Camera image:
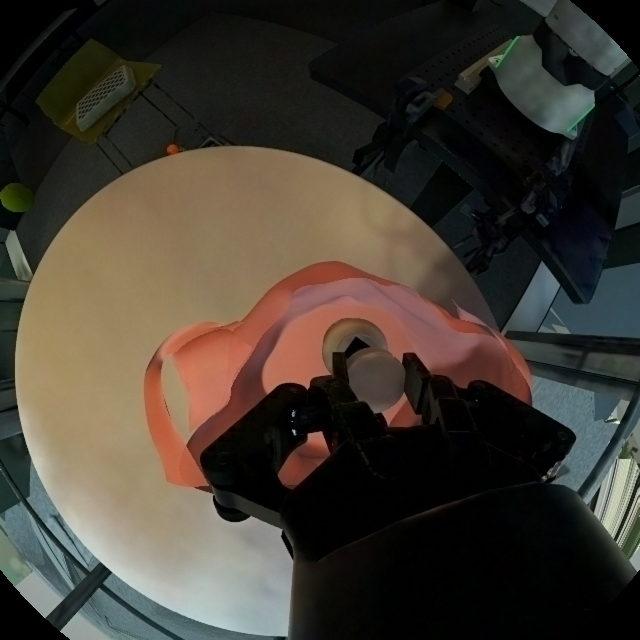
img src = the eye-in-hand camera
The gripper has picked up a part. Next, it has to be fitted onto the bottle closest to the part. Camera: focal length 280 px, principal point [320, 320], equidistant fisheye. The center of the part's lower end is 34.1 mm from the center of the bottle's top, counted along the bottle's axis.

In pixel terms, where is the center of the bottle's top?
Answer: [359, 355]

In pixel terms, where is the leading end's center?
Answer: [370, 377]

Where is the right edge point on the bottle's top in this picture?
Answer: [379, 355]

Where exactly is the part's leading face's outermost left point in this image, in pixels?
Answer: [339, 378]

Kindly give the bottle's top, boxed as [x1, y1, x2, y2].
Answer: [338, 335, 379, 376]

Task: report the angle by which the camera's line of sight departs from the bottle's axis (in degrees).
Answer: 10.4

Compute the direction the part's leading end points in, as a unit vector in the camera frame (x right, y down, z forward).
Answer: [-0.06, -0.17, 0.98]

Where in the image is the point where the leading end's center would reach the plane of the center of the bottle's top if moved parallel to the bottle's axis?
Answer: [363, 367]

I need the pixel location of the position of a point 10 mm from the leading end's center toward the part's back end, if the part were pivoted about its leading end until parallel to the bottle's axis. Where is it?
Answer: [373, 380]

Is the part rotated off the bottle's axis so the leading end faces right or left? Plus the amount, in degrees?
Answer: 4.8 degrees left

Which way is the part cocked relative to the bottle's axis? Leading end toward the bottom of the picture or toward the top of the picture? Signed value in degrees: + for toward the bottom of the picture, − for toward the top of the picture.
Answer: -9.2

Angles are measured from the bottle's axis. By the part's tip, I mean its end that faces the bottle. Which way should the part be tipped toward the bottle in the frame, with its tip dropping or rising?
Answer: dropping

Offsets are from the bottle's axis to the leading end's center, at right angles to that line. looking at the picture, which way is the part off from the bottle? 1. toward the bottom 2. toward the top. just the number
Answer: 1

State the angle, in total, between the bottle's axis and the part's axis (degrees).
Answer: 10.4

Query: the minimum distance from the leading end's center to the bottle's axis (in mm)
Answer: 9.4
